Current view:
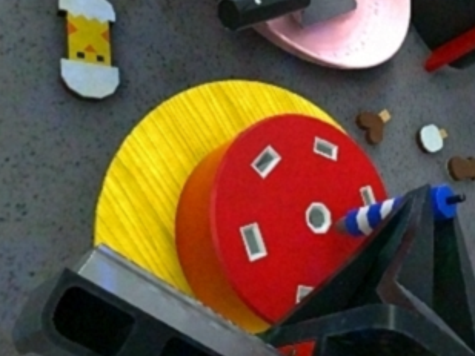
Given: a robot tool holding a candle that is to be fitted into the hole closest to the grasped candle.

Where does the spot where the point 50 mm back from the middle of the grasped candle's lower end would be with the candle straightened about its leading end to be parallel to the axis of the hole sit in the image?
(423, 206)
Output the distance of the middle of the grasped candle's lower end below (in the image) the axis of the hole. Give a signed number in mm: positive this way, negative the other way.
6.7
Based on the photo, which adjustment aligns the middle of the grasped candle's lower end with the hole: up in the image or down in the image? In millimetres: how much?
Up, 6.7 mm
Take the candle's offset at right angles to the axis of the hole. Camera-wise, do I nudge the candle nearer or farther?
nearer
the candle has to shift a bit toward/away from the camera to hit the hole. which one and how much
toward, 2.6 mm
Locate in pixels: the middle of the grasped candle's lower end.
(338, 227)
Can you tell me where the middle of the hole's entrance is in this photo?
(318, 218)
